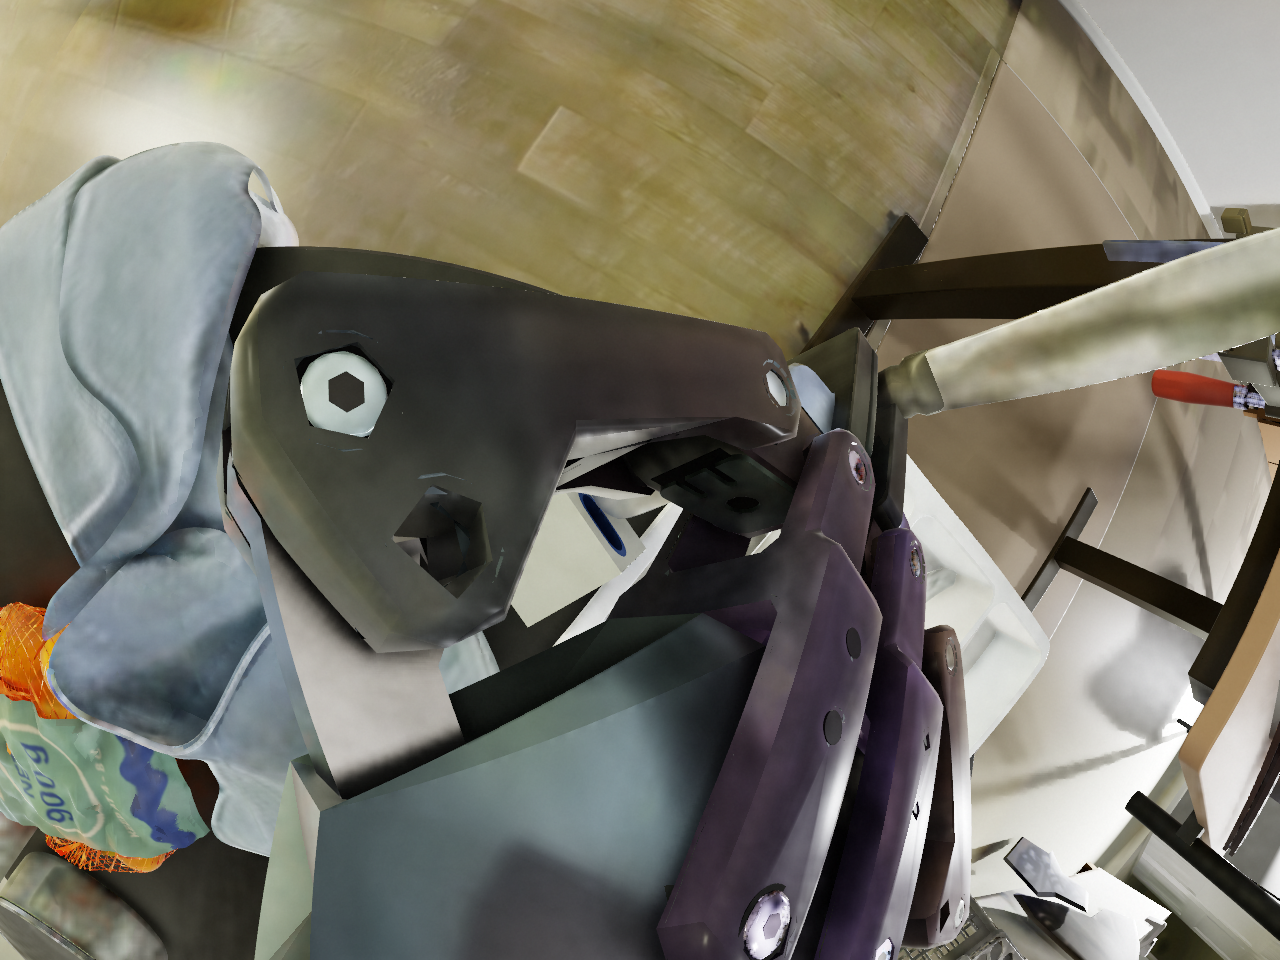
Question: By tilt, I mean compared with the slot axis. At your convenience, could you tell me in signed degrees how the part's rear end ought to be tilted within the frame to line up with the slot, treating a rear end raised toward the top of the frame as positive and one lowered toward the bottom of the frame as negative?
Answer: +11°
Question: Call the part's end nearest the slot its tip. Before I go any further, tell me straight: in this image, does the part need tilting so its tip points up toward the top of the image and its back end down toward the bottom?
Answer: No
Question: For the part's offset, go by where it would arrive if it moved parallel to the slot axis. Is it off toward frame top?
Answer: Yes
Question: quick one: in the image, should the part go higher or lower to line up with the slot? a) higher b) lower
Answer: b
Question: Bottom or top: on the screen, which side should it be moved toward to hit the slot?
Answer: bottom
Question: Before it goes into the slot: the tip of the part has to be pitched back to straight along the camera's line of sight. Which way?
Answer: Toward the lens
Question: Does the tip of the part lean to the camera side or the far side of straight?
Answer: It leans to the far side, by 22°.
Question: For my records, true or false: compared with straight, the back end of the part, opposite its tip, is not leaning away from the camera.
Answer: True
